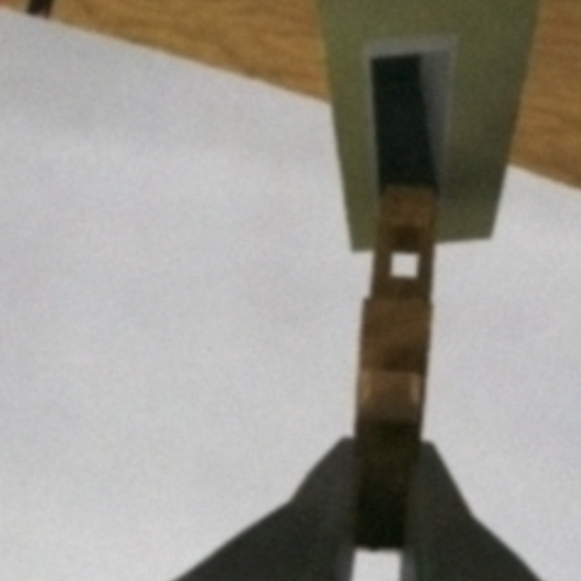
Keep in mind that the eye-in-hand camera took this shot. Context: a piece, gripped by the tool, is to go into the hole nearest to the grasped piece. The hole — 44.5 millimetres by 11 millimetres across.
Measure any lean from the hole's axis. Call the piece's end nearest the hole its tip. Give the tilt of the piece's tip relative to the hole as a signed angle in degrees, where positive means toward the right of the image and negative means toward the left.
+11.1°

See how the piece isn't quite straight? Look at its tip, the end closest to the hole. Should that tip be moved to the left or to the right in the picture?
Left

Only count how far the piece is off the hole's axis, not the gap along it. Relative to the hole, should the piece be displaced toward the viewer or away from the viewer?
Toward the viewer

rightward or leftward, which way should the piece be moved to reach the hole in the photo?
rightward

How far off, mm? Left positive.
1.5 mm
